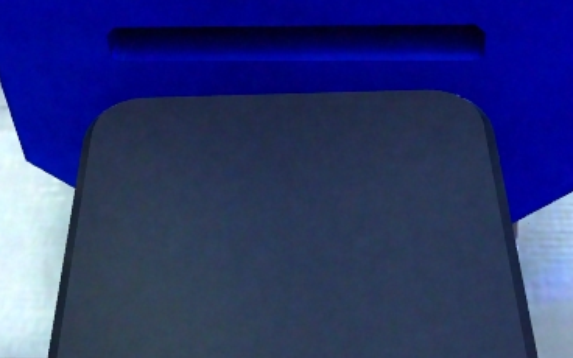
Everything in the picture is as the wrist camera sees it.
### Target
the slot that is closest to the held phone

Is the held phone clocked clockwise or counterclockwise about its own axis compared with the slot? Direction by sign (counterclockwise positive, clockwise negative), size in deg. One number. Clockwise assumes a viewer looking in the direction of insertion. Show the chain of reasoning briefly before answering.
Across its leading end, its midline runs from (118, 107) to (455, 98)
Matched to the slot, that would run from (119, 112) to (455, 93)
So it's rolled about 2° clockwise
Answer: -2
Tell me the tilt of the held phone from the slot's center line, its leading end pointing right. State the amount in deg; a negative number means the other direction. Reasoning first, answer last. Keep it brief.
Leading end at (283, 103)
50 mm back along its center line: (286, 320)
If it were straight, that would be at (259, 322)
The difference has a component of 26.1 px right
At about 6.26 px/mm, that's 26.1 / 6.26 = 4.2 mm
Its rear end leans asin(4.2 / 50) = 5° that way, so its leading end points left
Answer: -5
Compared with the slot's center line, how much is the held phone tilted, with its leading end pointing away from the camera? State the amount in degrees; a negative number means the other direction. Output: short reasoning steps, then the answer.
Leading end at (283, 103)
50 mm back along its center line: (286, 320)
If it were straight, that would be at (259, 322)
The difference has a component of 4.7 px toward the camera
At about 3.55 px/mm, that's 4.7 / 3.55 = 1.3 mm
Its rear end leans asin(1.3 / 50) = 1° that way, so its leading end points away from the camera
Answer: 1
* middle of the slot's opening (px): (290, 43)
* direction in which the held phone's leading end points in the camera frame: [0.08, -0.67, 0.74]
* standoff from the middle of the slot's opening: 16.8 mm
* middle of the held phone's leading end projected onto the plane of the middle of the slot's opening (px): (290, 44)
